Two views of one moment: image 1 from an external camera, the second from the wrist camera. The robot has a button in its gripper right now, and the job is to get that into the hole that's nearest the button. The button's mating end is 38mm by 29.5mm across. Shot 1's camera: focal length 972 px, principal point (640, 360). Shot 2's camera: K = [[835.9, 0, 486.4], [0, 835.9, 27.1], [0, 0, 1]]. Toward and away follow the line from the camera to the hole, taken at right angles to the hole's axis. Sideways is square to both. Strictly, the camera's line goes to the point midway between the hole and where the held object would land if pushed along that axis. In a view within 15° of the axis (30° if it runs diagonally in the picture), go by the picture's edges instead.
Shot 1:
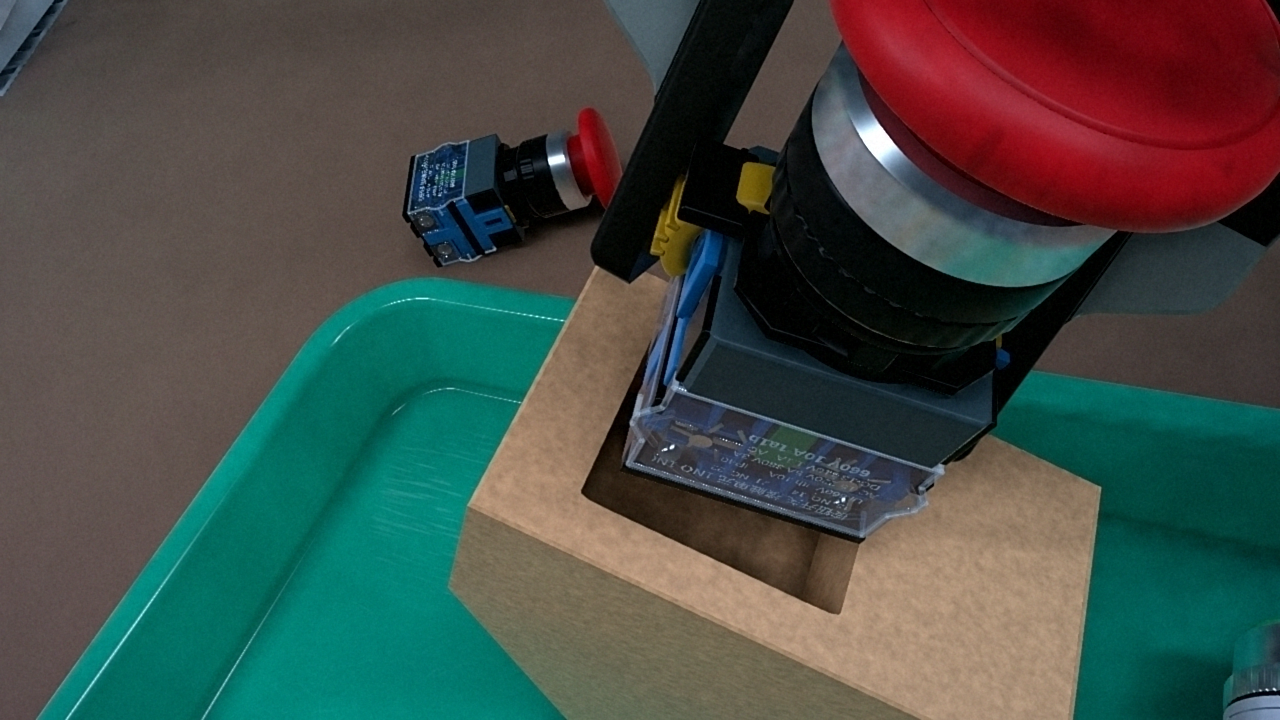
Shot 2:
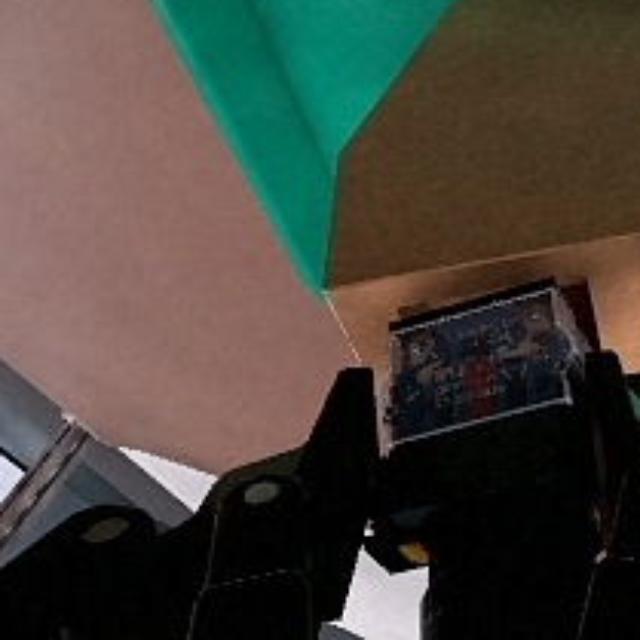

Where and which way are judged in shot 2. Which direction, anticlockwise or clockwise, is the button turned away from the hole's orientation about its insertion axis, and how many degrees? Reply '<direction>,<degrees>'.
anticlockwise,9

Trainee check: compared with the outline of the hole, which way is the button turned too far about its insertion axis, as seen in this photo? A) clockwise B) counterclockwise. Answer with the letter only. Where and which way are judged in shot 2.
B

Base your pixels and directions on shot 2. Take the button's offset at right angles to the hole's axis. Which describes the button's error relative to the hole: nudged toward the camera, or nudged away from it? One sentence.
It's nudged toward the camera.

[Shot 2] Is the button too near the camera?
Yes

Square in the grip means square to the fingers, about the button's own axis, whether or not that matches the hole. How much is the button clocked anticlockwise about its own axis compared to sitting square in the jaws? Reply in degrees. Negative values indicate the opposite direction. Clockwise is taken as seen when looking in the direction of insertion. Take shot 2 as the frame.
16

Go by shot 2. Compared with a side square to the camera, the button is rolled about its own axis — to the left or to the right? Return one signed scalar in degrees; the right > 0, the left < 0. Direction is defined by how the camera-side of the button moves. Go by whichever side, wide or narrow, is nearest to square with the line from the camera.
-18

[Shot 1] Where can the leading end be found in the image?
(755, 418)

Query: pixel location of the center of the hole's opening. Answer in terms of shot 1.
(742, 464)

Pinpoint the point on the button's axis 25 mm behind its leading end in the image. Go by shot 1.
(824, 329)

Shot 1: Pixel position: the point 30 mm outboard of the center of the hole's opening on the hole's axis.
(825, 364)

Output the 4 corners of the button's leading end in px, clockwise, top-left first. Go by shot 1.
(661, 302), (875, 371), (858, 545), (618, 472)

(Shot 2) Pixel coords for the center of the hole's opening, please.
(504, 334)

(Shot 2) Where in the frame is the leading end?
(494, 338)

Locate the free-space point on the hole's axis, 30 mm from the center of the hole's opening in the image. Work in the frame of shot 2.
(516, 480)

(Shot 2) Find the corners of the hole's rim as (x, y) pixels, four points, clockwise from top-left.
(395, 307), (586, 274), (603, 359), (431, 388)

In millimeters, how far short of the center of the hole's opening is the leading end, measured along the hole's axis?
4 mm

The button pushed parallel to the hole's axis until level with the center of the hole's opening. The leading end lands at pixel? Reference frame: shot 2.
(493, 320)

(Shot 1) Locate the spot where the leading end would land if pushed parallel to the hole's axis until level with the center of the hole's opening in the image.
(746, 430)
